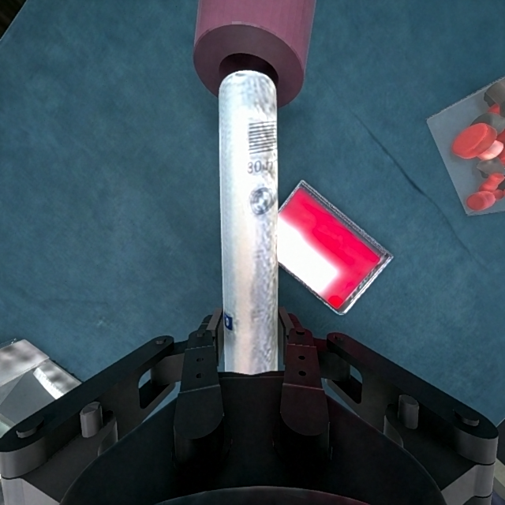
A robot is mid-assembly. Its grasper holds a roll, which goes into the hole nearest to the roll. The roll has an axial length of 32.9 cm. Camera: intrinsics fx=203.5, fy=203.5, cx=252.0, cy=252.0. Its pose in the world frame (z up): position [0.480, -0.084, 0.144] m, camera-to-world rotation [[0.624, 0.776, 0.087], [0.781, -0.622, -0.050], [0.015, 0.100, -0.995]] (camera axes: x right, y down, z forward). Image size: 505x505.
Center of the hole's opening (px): (248, 78)
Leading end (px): (247, 90)
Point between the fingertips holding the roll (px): (250, 323)
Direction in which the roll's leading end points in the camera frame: [-0.01, -1.00, -0.10]
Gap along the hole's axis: 9.4 mm
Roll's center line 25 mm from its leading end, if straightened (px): (242, 132)
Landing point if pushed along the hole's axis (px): (249, 74)
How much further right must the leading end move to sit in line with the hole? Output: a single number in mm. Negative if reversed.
-0.1
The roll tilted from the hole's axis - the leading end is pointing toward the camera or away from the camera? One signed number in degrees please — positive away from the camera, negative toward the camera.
1
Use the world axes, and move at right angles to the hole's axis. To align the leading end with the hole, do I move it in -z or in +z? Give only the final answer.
-z
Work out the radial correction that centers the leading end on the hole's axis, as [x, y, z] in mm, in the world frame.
[-0.4, -0.4, -3.8]
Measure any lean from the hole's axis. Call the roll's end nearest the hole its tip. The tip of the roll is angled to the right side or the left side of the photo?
It is angled to the left side.
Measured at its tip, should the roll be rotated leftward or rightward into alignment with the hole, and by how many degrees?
Rightward, 9°
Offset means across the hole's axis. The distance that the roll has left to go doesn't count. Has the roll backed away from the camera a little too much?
No
